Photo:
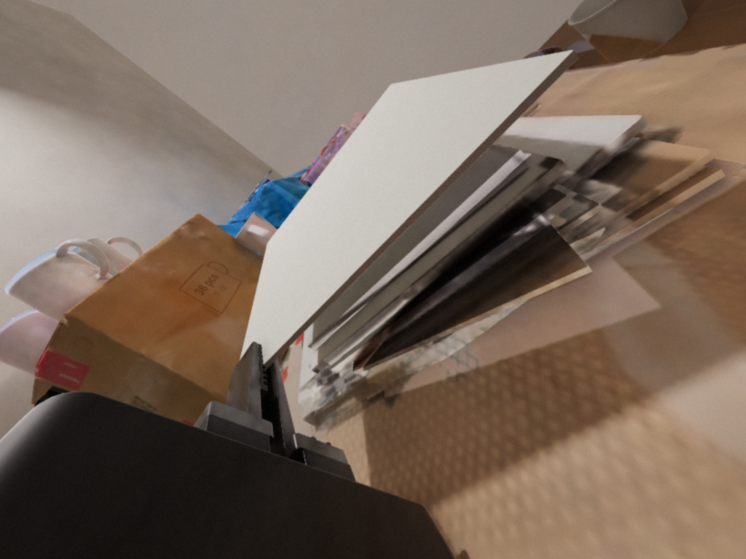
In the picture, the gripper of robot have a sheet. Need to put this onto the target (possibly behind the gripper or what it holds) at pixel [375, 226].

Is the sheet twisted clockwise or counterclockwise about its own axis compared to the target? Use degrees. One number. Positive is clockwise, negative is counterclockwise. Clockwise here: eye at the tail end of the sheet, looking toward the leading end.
-1
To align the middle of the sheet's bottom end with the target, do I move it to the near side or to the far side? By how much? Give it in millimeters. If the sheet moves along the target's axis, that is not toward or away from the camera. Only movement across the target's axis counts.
Unclear from this view: probably between 42 mm to the far side and 54 mm to the far side. A closer look or another angle would help.
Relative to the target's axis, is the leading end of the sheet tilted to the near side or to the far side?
far side
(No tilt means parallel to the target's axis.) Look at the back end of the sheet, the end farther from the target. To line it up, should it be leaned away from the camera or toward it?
Away
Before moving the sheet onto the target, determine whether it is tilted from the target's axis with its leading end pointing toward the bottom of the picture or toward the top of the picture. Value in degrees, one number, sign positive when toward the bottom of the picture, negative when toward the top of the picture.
-1
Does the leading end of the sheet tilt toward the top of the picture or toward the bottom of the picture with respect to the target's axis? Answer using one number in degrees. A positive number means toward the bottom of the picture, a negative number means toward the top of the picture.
-1
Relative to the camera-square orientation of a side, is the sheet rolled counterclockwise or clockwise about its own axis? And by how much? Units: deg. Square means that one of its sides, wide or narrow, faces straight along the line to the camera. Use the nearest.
clockwise, 13°
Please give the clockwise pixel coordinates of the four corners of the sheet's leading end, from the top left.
(393, 86), (579, 57), (236, 400), (269, 244)
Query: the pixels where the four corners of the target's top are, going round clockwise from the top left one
(427, 132), (521, 149), (305, 349), (314, 258)
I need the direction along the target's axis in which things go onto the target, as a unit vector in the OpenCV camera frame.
[0.79, 0.57, 0.24]
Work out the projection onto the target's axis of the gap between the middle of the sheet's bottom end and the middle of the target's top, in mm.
58 mm
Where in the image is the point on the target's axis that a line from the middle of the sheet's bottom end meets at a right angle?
(330, 191)
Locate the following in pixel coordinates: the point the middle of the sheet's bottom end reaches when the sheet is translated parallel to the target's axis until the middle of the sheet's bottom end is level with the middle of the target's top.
(387, 247)
